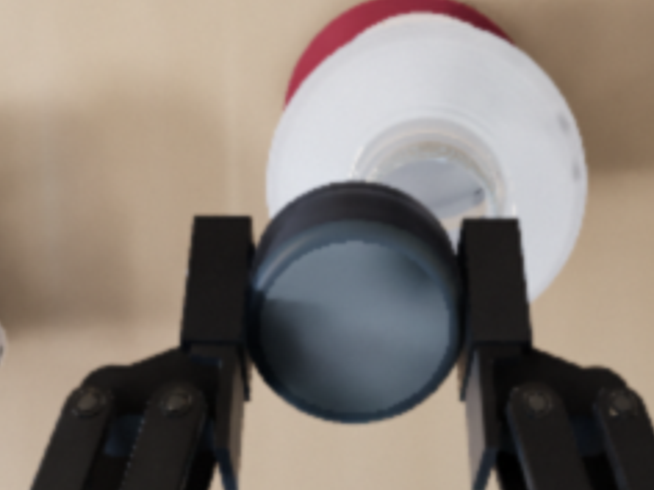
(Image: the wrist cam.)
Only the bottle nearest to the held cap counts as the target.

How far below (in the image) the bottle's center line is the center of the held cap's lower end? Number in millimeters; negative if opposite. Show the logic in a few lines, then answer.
Leading end at (354, 277), bottle at (428, 223)
Gap along the axis ≈ 25.0 mm
Pushed straight on, it lands at (362, 239)
Its miss has a component of 16.4 px toward the bottom of the picture
Scale that way ≈ 5.65 px/mm
Offset = 16.4 / 5.65 = 2.9 mm
So: +2.9

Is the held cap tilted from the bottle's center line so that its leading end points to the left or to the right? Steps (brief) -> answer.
Leading end at (354, 277)
10 mm back along its center line: (354, 305)
If it were straight, that would be at (350, 296)
The difference has a component of 3.9 px to the right
At about 7.14 px/mm, that's 3.9 / 7.14 = 0.5 mm
Its back end leans asin(0.5 / 10) = 3° that way, so its leading end points to the left
So: left

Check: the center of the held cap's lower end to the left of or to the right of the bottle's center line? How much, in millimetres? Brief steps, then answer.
Leading end at (354, 277), bottle at (428, 223)
Gap along the axis ≈ 25.0 mm
Pushed straight on, it lands at (362, 239)
Its miss has a component of 65.6 px to the left
Scale that way ≈ 5.79 px/mm
Offset = 65.6 / 5.79 = 11.3 mm
So: 11.3 mm left

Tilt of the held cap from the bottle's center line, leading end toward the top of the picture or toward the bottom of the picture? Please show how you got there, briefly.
Leading end at (354, 277)
10 mm back along its center line: (354, 305)
If it were straight, that would be at (350, 296)
The difference has a component of 9.8 px toward the bottom of the picture
At about 6.89 px/mm, that's 9.8 / 6.89 = 1.4 mm
Its back end leans asin(1.4 / 10) = 8° that way, so its leading end points toward the top of the picture
So: up
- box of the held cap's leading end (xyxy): [252, 179, 457, 368]
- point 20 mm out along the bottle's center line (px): (430, 251)
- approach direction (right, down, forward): [0.04, -0.18, 0.98]
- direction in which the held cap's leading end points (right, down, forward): [-0.02, -0.31, 0.95]
